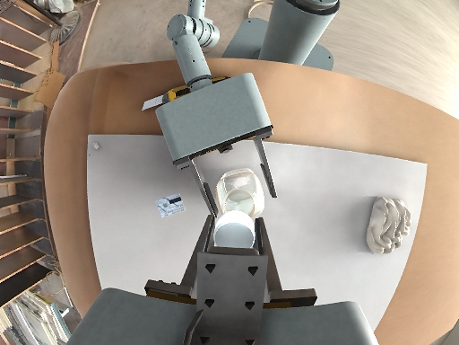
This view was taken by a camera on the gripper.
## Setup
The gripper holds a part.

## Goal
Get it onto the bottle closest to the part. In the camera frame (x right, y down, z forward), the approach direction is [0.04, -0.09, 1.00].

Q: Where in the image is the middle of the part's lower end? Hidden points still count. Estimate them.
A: (234, 227)
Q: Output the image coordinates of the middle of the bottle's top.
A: (239, 208)
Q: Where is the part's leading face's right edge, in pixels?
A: (254, 228)
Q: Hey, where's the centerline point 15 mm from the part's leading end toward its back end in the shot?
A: (234, 236)
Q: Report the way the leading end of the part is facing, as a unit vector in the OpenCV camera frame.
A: [0.06, -0.25, 0.97]
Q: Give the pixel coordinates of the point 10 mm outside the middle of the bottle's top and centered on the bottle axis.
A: (239, 210)
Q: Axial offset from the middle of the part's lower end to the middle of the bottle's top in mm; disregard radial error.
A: Unclear from nearly end-on: roughly 9 to 32 mm. A side view would help.
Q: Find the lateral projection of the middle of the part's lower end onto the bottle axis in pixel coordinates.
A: (239, 215)
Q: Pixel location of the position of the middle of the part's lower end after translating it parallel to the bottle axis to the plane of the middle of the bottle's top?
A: (235, 219)
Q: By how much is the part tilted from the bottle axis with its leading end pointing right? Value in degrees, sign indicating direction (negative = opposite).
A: 1
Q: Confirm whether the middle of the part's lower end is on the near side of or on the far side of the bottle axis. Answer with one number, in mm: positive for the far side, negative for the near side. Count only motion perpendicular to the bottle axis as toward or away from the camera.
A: 13.0
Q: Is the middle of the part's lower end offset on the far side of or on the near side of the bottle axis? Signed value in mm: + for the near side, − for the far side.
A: -13.0
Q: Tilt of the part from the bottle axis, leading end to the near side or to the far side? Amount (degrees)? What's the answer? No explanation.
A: 10 degrees to the near side
